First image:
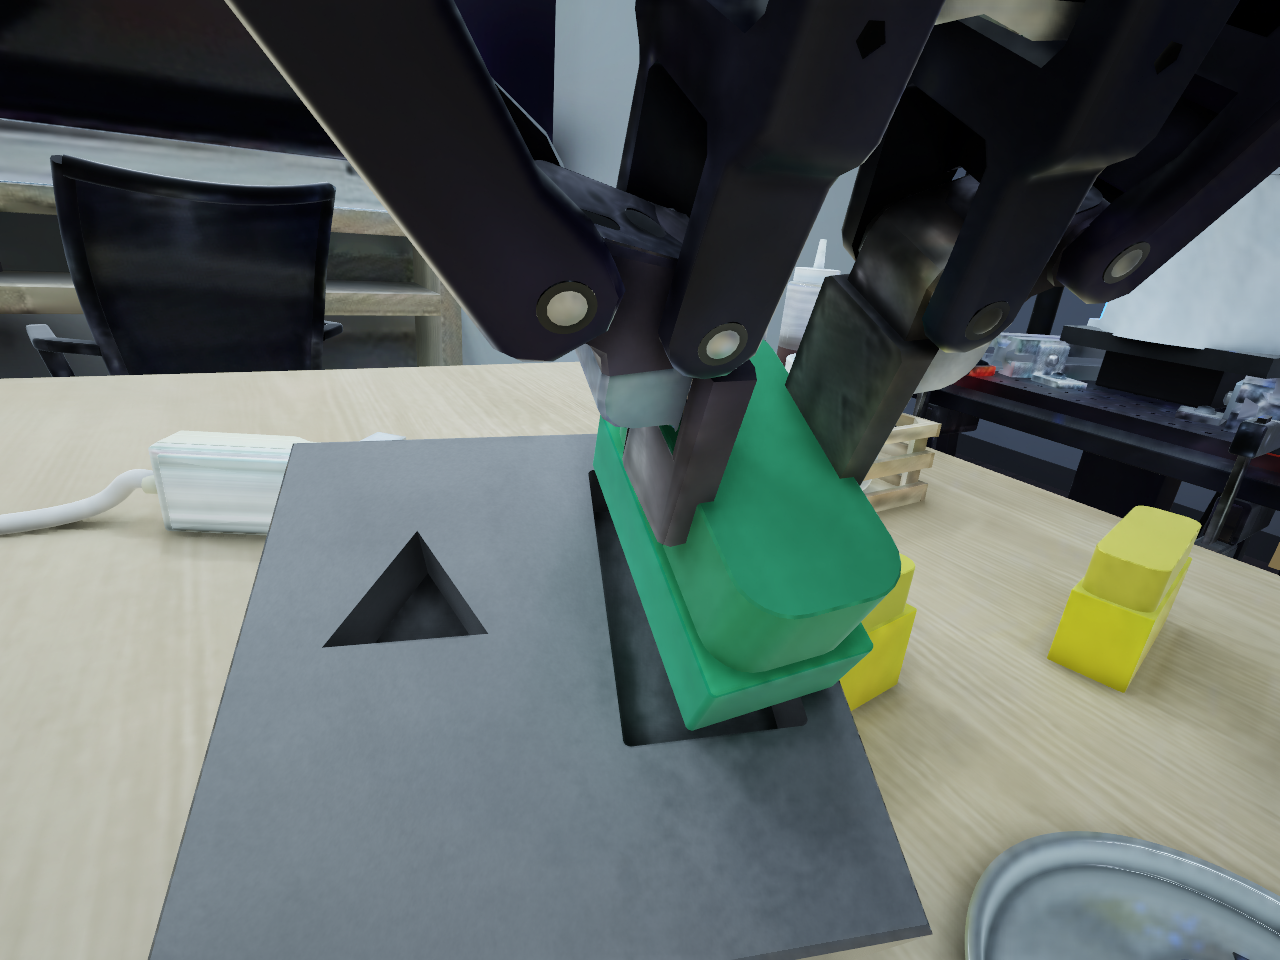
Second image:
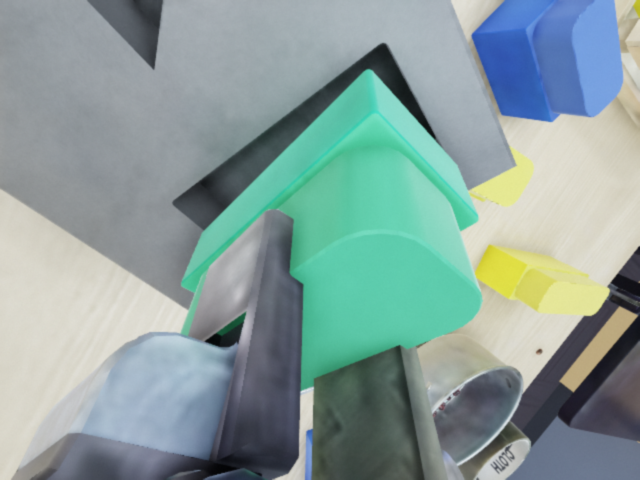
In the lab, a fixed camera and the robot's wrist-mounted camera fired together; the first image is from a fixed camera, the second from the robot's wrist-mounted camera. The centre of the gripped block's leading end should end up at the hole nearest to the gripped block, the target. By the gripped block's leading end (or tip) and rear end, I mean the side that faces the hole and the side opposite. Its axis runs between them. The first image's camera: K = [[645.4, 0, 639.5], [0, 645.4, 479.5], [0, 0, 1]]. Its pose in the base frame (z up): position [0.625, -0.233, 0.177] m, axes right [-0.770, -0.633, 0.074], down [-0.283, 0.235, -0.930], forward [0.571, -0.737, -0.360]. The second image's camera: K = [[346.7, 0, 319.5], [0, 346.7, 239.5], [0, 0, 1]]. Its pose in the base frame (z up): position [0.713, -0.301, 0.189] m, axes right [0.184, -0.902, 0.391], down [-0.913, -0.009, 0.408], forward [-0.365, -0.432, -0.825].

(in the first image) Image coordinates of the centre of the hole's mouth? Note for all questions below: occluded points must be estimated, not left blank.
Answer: (684, 580)

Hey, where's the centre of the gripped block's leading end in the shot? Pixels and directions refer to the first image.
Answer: (702, 563)

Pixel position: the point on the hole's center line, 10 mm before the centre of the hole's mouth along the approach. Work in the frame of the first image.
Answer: (691, 553)

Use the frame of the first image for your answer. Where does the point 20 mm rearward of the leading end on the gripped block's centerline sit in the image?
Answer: (726, 510)

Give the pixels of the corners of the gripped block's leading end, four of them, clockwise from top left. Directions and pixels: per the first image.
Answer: (591, 461), (714, 441), (836, 686), (687, 732)

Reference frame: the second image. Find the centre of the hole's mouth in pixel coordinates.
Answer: (306, 186)

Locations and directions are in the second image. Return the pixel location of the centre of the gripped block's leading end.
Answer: (315, 204)

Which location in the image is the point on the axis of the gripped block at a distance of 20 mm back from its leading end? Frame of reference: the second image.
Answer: (310, 263)

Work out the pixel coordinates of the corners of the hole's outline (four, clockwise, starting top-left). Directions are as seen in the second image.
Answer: (170, 202), (385, 39), (453, 167), (258, 275)

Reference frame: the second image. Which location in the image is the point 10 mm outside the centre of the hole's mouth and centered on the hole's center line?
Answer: (305, 207)

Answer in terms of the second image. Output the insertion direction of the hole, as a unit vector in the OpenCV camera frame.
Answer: [0.00, -0.65, 0.76]

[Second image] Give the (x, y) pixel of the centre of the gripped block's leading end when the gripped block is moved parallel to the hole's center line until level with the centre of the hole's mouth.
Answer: (316, 193)

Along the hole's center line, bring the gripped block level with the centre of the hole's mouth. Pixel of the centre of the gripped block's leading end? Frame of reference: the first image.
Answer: (698, 577)

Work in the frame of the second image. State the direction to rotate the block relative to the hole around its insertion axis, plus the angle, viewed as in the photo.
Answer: clockwise, 10.4°

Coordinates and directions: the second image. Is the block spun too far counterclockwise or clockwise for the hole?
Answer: Counterclockwise

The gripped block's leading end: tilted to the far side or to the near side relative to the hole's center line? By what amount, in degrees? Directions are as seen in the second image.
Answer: 4.6° to the near side

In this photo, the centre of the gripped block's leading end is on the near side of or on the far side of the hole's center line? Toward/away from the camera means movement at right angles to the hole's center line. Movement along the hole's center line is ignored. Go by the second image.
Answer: far side

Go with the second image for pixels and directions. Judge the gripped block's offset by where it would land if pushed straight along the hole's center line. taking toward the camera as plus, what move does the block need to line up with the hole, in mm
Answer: +2.3 mm

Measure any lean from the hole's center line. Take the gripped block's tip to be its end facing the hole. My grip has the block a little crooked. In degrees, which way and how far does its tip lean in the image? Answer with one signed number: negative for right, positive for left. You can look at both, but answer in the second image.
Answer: -2.4°

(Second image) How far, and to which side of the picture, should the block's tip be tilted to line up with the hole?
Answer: 2.4° to the left

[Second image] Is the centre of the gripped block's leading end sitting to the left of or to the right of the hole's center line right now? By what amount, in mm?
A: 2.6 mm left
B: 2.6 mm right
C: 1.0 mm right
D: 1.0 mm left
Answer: B

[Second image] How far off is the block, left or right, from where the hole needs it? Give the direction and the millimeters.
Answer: 2.6 mm right

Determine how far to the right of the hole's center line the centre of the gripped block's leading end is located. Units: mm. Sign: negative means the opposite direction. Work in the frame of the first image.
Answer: 2.8

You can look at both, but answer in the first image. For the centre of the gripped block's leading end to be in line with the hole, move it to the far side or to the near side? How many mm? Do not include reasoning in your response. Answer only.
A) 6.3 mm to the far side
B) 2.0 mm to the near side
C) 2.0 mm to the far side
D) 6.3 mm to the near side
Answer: B

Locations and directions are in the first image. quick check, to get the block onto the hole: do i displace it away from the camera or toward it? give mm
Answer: toward the camera, 2.0 mm
